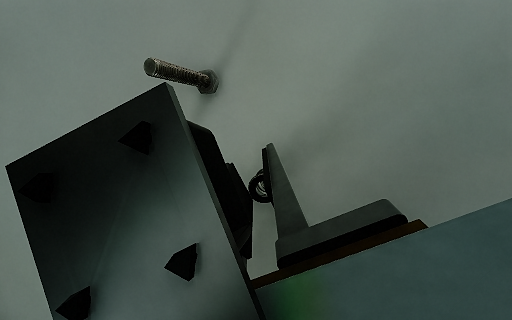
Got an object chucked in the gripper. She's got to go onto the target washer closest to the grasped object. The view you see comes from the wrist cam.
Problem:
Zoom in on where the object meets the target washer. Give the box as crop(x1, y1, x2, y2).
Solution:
crop(240, 150, 340, 250)
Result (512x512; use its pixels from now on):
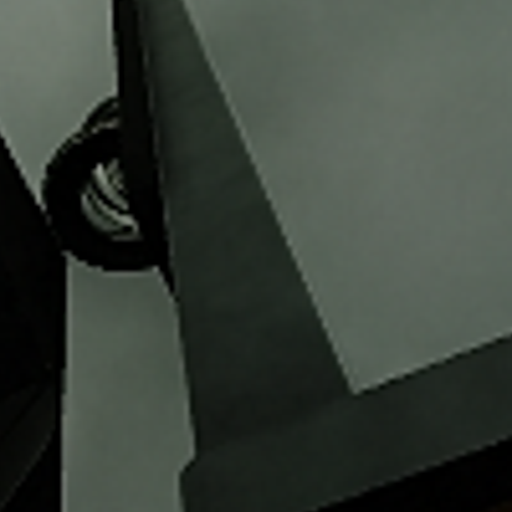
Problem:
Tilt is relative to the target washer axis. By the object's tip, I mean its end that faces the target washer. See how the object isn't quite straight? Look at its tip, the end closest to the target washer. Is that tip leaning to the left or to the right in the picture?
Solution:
Left
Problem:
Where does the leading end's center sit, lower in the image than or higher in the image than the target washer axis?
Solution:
higher
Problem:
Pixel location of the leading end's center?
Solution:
[123, 192]
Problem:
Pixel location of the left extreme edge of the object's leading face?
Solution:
[42, 196]
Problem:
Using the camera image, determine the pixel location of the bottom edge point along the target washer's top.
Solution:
[140, 232]
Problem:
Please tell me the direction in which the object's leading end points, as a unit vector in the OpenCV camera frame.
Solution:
[0.01, -0.33, 0.94]
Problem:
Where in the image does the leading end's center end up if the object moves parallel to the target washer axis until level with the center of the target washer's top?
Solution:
[171, 152]
